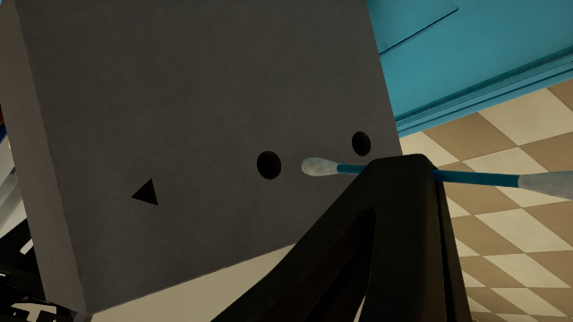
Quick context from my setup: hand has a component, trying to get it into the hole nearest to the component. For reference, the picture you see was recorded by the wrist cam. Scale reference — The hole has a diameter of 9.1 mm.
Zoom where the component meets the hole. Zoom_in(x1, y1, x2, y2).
zoom_in(160, 50, 390, 280)
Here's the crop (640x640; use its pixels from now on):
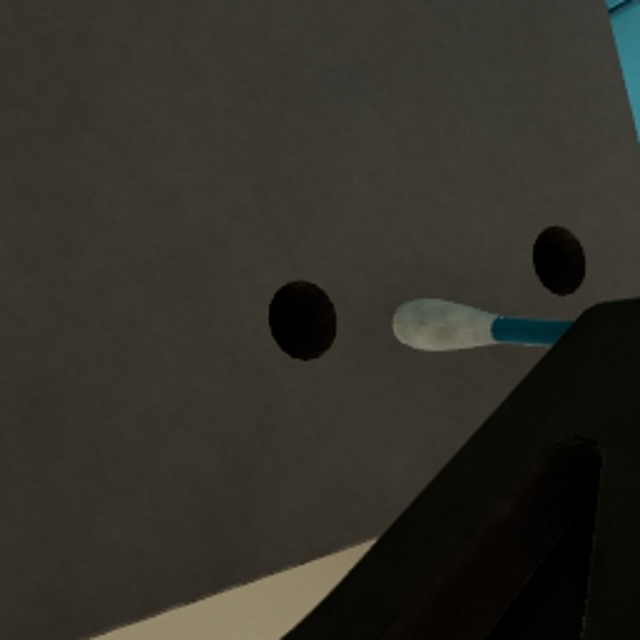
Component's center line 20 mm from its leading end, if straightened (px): (539, 291)
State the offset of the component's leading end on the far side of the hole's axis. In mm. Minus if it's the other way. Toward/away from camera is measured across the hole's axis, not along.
-7.0
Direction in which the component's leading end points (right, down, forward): [-0.58, -0.04, 0.81]
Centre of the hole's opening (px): (303, 320)
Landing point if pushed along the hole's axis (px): (256, 354)
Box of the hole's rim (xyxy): [268, 280, 337, 360]
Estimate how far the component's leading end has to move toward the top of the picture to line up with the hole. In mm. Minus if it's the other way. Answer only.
2.5
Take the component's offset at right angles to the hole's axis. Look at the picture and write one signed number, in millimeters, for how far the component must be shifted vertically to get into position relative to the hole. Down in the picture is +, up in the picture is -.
-2.5 mm
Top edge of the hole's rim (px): (294, 280)
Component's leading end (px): (400, 322)
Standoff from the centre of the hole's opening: 26.8 mm
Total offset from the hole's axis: 7.5 mm
